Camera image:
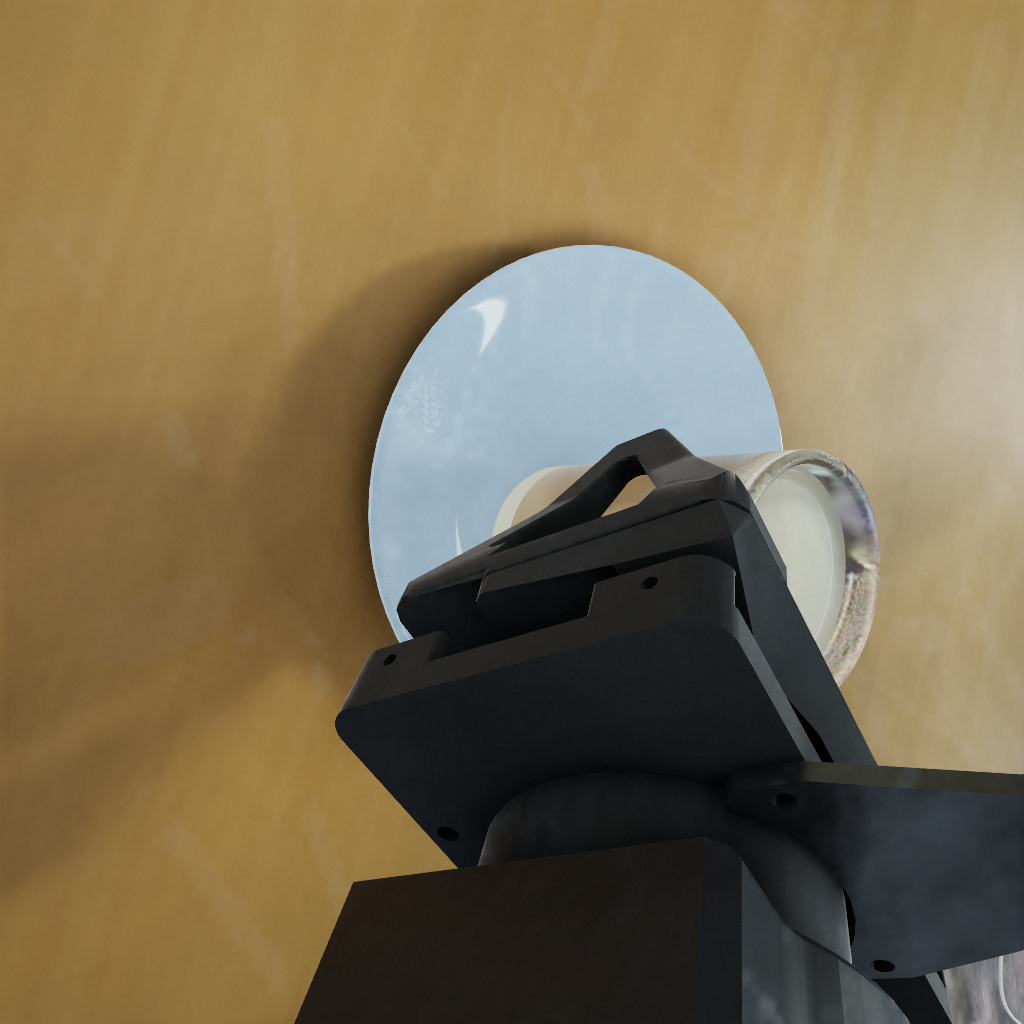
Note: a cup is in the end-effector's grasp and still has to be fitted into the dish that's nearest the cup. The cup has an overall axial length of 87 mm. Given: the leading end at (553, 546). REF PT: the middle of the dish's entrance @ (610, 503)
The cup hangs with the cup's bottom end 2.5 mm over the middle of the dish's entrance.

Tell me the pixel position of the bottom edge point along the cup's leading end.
(541, 623)

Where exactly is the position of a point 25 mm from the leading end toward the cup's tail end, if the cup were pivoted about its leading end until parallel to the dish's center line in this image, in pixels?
(603, 558)

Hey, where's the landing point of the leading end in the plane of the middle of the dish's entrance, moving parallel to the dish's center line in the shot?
(548, 545)

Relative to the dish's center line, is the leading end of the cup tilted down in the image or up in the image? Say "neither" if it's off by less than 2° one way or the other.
down

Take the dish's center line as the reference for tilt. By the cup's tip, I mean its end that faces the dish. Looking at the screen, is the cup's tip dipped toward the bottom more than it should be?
Yes

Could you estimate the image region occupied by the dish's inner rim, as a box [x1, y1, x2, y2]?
[382, 254, 778, 738]

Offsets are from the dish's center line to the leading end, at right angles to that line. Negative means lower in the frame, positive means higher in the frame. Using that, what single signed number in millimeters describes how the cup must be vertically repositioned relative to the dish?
+16.3 mm

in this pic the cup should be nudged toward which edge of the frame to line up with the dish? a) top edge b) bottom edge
a

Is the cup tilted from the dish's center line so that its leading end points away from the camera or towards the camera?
towards

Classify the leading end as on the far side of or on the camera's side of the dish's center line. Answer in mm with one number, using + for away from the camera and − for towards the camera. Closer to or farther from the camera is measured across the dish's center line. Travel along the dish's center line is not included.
-19.8

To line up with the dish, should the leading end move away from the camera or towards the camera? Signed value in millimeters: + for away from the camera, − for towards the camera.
19.8

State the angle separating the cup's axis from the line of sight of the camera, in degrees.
39.4
